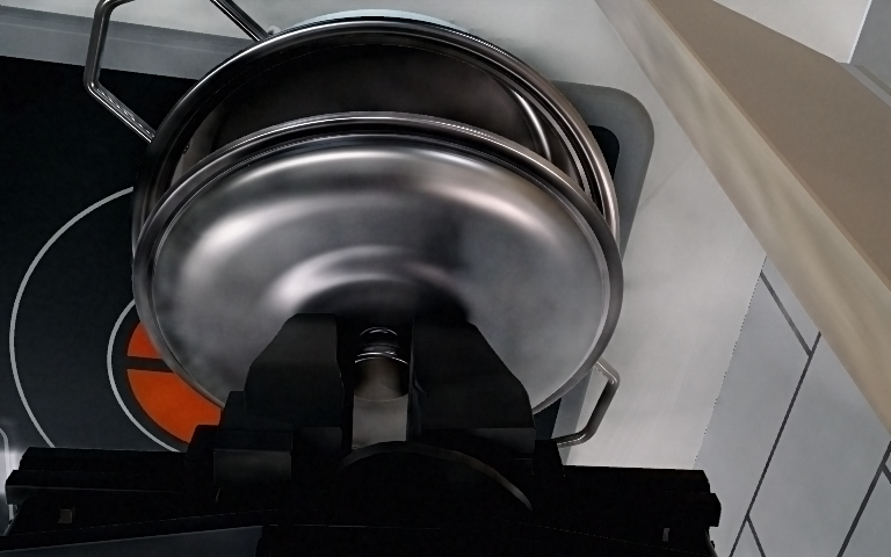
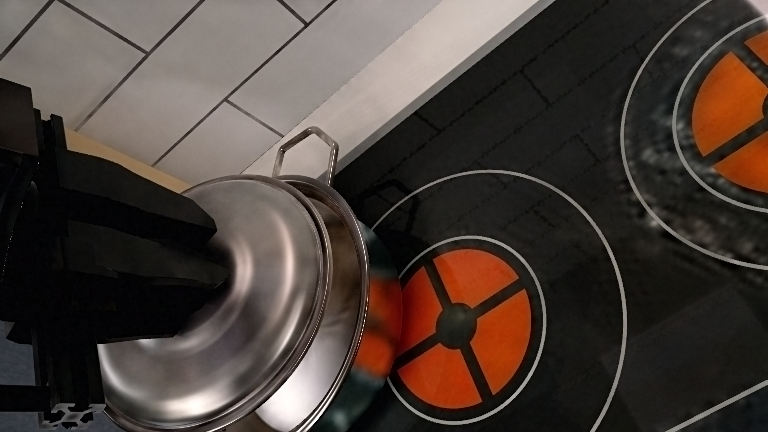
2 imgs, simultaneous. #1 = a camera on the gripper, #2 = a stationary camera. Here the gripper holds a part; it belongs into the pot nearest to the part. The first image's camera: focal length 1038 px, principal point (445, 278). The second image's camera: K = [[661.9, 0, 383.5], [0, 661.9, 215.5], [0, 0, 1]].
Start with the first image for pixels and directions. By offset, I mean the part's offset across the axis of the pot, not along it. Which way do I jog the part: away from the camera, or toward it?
away
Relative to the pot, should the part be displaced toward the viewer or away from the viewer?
Away from the viewer
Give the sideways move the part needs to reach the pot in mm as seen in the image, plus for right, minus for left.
-0.7 mm
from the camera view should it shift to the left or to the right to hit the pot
to the left
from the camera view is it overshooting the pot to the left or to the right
to the right
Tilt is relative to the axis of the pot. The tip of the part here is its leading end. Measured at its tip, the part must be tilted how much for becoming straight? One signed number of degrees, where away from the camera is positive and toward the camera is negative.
+16°
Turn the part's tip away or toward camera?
away
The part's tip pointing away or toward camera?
toward
